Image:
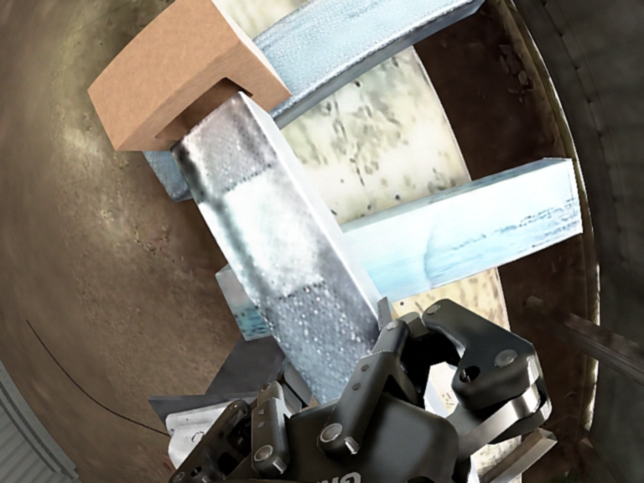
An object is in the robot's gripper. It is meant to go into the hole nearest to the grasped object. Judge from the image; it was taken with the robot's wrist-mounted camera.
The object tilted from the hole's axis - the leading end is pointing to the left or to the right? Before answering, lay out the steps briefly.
Leading end at [222, 130]
50 mm back along its center line: [261, 197]
If it were straight, that would be at [265, 197]
The difference has a component of 3.9 px to the left
At about 1.7 px/mm, that's 3.9 / 1.7 = 2.3 mm
Its back end leans asin(2.3 / 50) = 3° that way, so its leading end points to the right
Answer: right

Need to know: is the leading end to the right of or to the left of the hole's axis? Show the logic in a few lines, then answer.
Leading end at [222, 130], hole at [206, 113]
Gap along the axis ≈ 14.5 mm
Pushed straight in, it lands at [211, 112]
Its miss has a component of 4.8 px to the right
Scale that way ≈ 1.62 px/mm
Offset = 4.8 / 1.62 = 3.0 mm
Answer: right

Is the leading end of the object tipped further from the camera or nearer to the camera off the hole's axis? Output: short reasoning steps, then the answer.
If it were straight, the object would be seen about 72° from end-on
It's seen about 62° from end-on
Its back end leans 72 - 62 = 10° nearer to the camera, so its leading end points further from the camera
Answer: further

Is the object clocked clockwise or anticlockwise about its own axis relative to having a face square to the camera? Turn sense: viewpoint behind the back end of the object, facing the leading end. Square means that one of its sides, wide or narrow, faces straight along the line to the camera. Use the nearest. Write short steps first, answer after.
Across its leading end, its midline runs from [191, 156] to [257, 104]
Square to the camera, that would run from [186, 153] to [260, 109]
So it's rolled about 17° anticlockwise
Answer: anticlockwise

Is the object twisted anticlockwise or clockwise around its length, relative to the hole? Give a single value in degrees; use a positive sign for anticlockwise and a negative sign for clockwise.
-1

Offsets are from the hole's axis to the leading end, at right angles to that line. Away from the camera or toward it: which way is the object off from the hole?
away

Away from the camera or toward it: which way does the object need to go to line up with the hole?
toward

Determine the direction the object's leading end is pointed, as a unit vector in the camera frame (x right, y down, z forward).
[-0.52, -0.86, 0.02]
